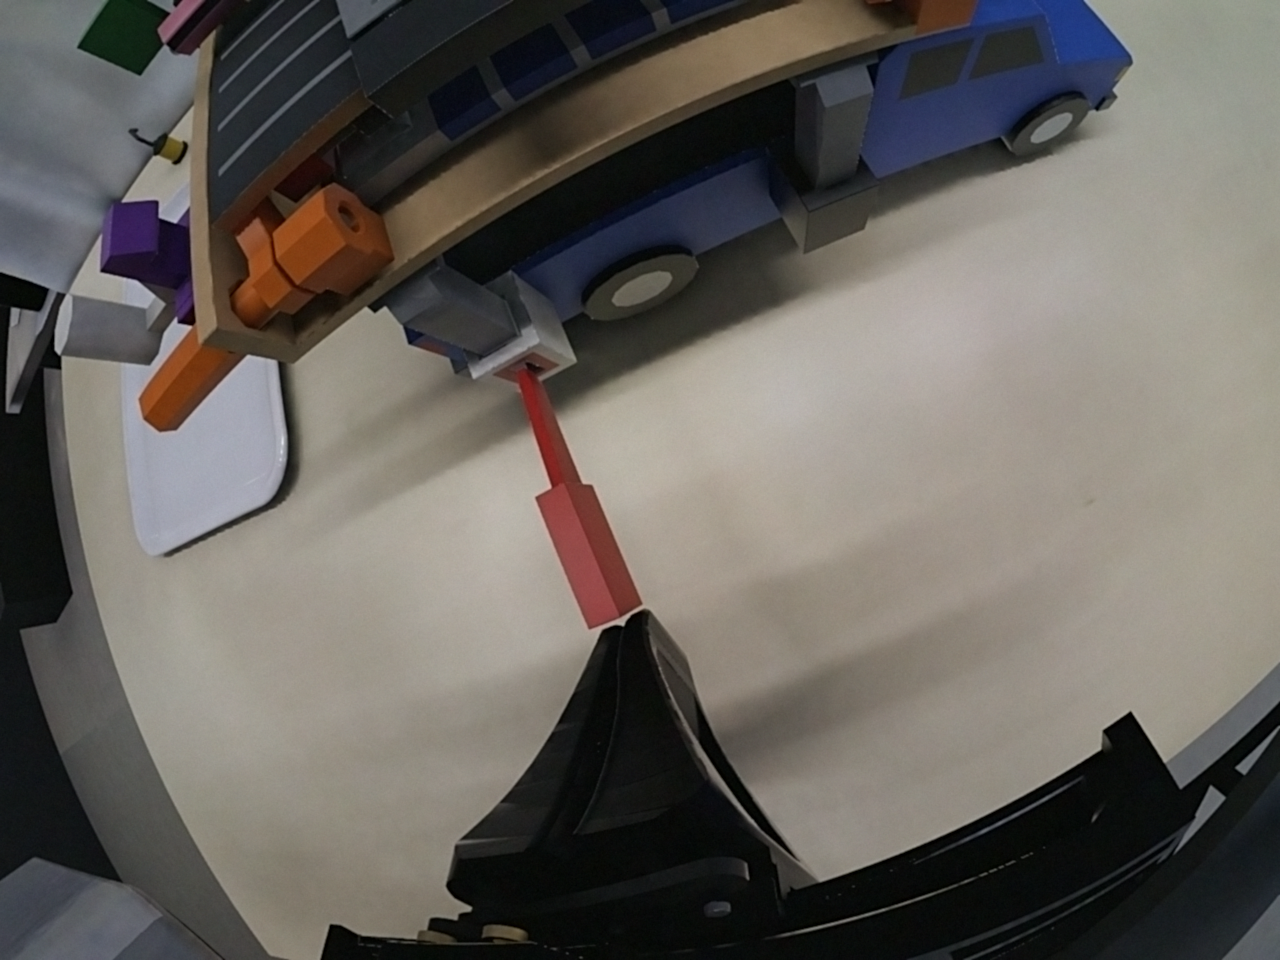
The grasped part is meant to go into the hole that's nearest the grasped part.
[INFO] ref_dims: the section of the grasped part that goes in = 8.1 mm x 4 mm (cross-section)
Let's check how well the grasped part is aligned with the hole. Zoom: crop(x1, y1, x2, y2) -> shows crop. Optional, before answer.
crop(430, 300, 610, 480)
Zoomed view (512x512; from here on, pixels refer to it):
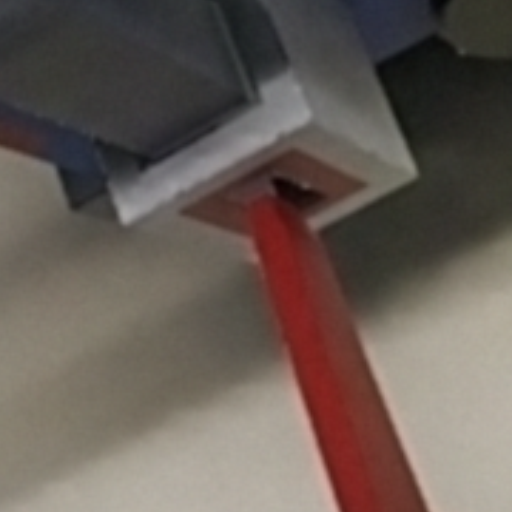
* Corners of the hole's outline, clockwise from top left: (228, 197), (270, 174), (323, 197), (283, 218)
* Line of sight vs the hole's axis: 71°
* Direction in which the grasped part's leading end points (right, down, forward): [-0.39, -0.91, 0.16]
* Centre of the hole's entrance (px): (277, 197)
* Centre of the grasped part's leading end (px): (270, 201)
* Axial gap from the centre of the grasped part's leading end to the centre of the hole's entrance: 2.4 mm
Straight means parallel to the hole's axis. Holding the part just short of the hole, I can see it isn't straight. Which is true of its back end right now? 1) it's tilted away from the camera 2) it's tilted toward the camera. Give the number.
2
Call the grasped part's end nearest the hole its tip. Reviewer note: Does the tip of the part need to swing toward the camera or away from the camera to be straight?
The tip needs to swing 5° toward the camera.
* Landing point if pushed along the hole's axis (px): (263, 180)
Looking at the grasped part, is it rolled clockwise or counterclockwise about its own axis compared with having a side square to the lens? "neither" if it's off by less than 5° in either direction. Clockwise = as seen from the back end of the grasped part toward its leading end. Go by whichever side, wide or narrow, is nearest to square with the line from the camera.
Counterclockwise
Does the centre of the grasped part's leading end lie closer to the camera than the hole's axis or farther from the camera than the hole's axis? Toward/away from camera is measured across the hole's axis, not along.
Closer
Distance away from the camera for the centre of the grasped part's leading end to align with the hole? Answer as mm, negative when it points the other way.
6.4
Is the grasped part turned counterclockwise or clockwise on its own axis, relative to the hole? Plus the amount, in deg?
Counterclockwise, 3°
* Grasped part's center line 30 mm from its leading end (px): (378, 473)
